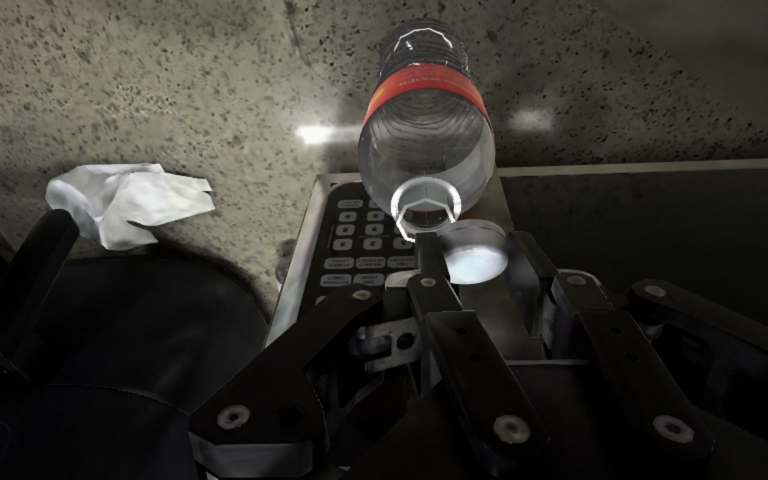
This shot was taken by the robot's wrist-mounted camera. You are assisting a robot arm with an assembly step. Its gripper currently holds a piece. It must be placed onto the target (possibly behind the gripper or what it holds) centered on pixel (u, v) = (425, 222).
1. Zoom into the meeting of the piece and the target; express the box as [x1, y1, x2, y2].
[330, 130, 550, 350]
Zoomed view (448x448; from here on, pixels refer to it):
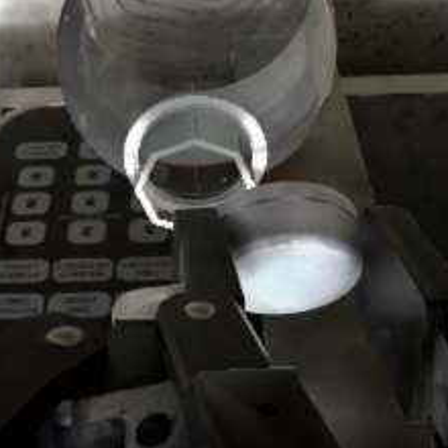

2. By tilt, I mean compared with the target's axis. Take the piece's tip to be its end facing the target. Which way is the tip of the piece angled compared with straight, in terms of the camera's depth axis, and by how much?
Toward the camera, 17°

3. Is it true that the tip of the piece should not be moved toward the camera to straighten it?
Yes

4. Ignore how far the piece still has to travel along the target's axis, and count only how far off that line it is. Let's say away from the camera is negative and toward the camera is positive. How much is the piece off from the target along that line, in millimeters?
-3 mm

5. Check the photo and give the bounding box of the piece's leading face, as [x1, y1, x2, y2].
[203, 178, 356, 265]

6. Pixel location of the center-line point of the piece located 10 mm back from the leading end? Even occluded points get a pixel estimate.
(286, 271)

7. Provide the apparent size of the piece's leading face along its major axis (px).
154

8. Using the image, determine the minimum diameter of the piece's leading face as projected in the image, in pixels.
84

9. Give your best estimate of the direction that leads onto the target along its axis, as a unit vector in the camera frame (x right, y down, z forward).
[0.05, -0.63, 0.78]

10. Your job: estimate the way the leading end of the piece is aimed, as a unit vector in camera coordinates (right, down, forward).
[-0.02, -0.83, 0.56]

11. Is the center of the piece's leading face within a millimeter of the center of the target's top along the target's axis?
No

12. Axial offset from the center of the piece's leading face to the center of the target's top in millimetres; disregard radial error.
10 mm

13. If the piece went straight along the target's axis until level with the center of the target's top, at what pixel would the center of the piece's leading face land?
(274, 192)

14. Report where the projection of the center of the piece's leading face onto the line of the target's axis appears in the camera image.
(195, 221)
